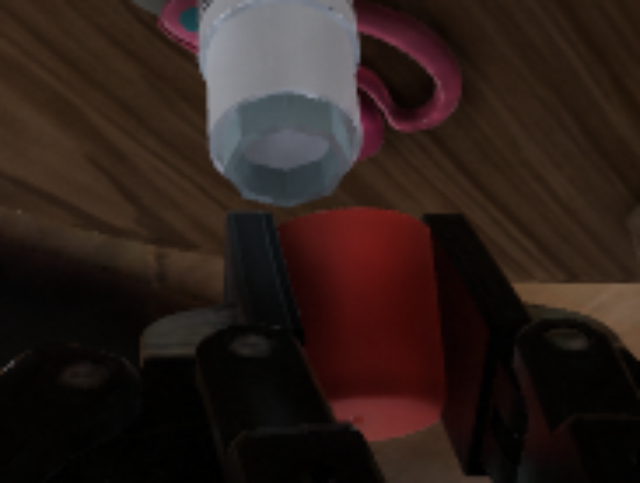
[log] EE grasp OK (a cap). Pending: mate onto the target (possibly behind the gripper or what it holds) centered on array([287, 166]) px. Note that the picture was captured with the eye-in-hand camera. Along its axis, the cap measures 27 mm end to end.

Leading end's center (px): [344, 247]
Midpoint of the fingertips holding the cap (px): [341, 275]
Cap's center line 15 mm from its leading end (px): [352, 343]
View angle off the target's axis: 48°
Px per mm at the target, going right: 6.7
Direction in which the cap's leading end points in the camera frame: [-0.02, -0.89, 0.45]
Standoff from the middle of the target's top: 11 mm
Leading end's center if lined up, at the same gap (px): [291, 223]
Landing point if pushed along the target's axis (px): [339, 191]
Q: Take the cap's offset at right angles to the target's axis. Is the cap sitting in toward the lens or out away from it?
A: out
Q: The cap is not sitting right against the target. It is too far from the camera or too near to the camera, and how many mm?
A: Too far from the camera, by 7 mm.
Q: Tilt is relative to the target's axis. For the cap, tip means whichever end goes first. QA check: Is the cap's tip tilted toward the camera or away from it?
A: The tip is tilted 13° toward the camera.
